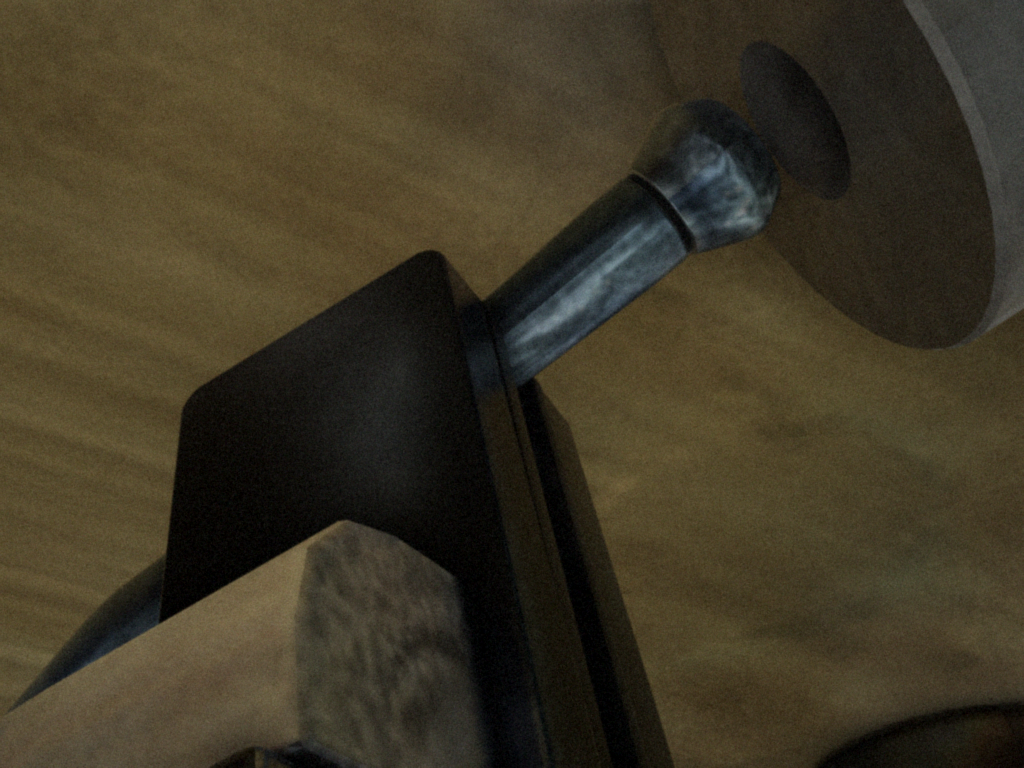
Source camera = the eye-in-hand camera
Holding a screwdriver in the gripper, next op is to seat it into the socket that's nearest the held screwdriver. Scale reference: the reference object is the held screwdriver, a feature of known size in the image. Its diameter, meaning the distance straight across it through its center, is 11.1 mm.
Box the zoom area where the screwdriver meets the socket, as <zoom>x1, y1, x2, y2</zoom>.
<zoom>410, 0, 890, 480</zoom>
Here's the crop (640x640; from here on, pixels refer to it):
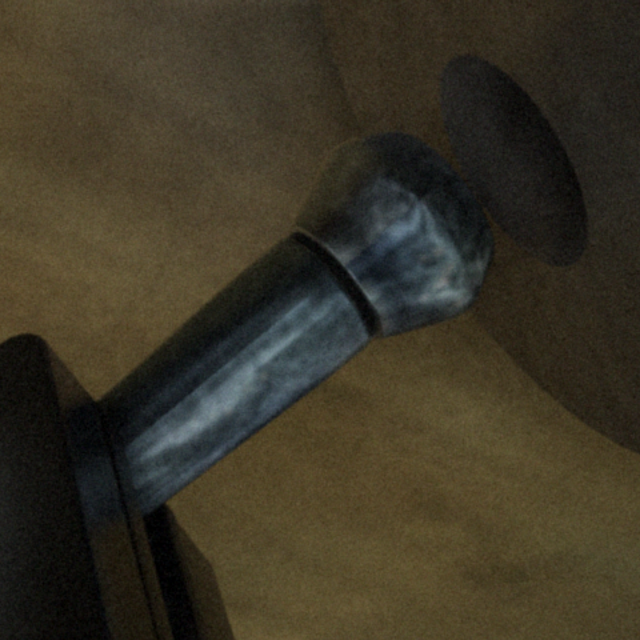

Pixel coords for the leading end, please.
(443, 195)

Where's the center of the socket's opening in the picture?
(510, 164)

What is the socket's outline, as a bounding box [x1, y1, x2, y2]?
[439, 54, 587, 266]

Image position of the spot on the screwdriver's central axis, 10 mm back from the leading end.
(296, 314)

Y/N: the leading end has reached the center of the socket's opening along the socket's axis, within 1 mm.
No

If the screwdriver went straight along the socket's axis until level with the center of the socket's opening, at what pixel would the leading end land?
(508, 153)

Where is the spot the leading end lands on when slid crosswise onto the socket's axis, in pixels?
(445, 205)

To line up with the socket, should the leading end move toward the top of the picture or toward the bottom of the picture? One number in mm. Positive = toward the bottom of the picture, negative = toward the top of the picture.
0.5

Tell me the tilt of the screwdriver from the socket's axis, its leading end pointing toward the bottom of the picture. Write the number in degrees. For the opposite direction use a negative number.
-7
